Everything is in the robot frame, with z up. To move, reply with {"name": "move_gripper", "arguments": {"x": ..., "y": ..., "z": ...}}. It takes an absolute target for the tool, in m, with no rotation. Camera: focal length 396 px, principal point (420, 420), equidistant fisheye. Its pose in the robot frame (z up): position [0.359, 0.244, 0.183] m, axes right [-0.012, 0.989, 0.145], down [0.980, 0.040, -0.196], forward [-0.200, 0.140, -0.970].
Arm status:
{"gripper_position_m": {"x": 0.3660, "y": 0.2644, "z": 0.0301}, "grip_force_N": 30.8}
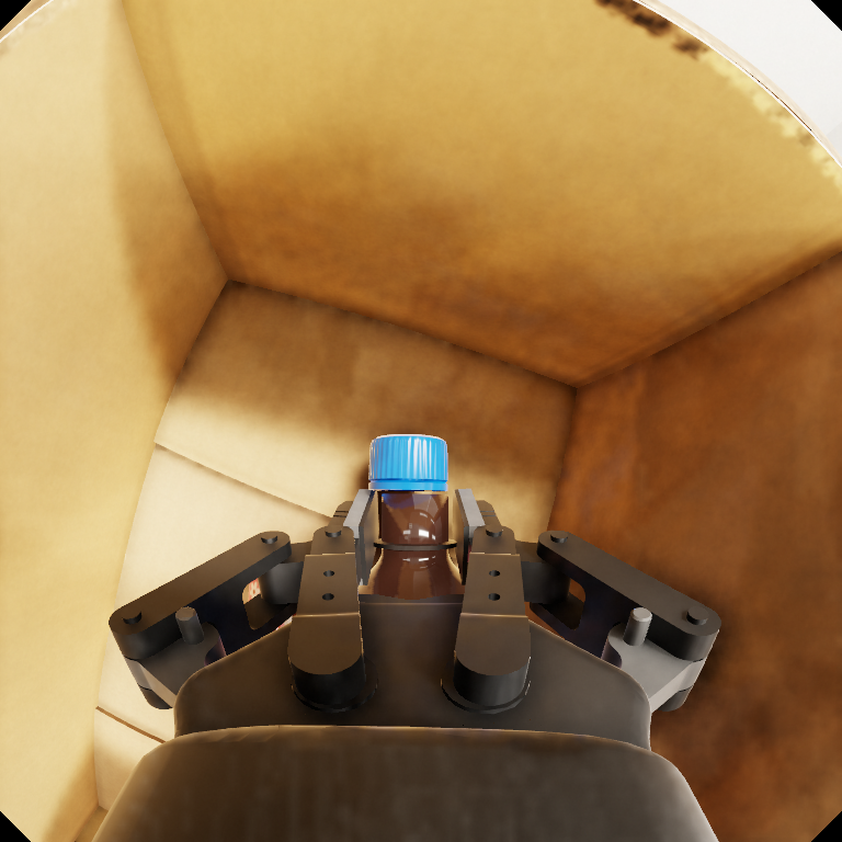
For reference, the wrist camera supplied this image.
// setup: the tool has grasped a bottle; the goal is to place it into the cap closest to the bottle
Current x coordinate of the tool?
0.3660 m
